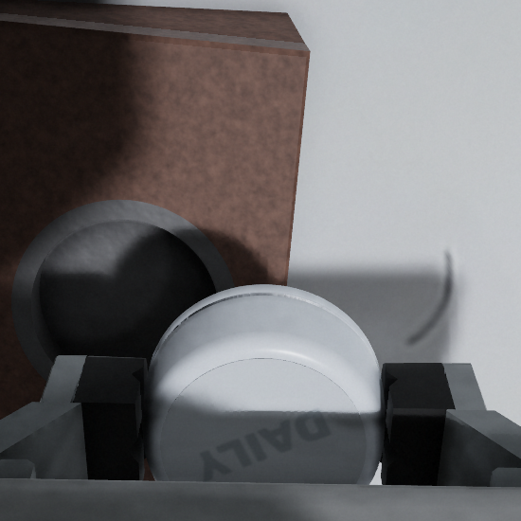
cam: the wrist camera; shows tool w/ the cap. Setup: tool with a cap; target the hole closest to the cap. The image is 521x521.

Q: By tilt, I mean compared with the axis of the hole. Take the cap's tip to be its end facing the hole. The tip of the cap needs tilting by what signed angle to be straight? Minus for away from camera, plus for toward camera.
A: -8°
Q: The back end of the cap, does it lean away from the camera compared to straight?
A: Yes
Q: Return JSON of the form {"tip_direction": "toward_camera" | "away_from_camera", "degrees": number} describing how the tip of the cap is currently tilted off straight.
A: {"tip_direction": "toward_camera", "degrees": 8}
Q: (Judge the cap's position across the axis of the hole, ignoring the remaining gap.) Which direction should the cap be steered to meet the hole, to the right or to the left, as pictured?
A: It should be steered to the left.
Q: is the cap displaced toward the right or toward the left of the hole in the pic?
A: toward the right
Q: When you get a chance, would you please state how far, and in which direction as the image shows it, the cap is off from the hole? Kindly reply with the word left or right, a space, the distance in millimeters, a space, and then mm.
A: right 30.1 mm
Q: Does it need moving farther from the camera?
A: Yes.
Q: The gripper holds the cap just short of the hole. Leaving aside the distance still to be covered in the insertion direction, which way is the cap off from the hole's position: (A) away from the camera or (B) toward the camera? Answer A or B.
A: B
